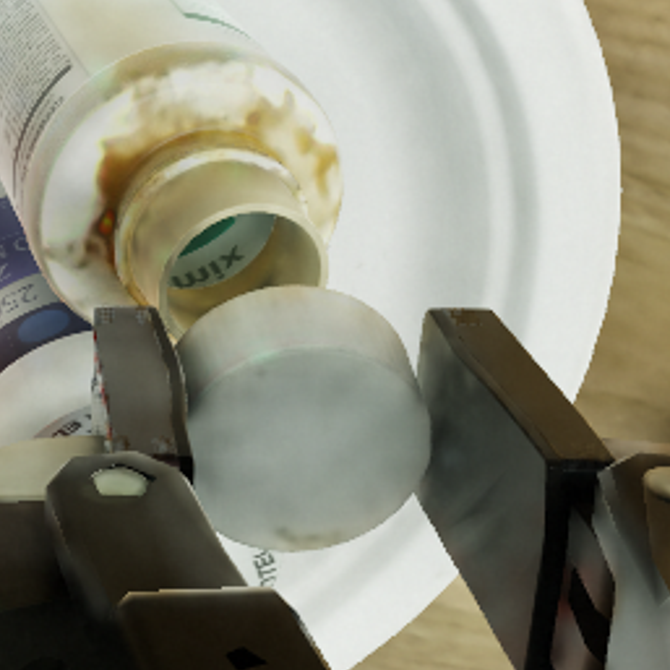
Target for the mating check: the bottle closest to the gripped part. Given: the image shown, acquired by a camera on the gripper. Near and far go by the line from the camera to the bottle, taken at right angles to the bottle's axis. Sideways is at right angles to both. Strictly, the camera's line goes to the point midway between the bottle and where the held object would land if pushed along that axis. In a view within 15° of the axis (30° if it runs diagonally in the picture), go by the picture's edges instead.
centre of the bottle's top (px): (244, 283)
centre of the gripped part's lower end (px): (283, 390)
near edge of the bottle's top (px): (203, 220)
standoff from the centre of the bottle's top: 20.8 mm
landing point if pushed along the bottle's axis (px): (221, 294)
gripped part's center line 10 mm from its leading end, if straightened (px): (317, 443)

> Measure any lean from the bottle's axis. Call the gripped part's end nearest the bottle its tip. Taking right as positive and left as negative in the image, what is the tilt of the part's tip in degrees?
9.3°

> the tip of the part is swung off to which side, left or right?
right
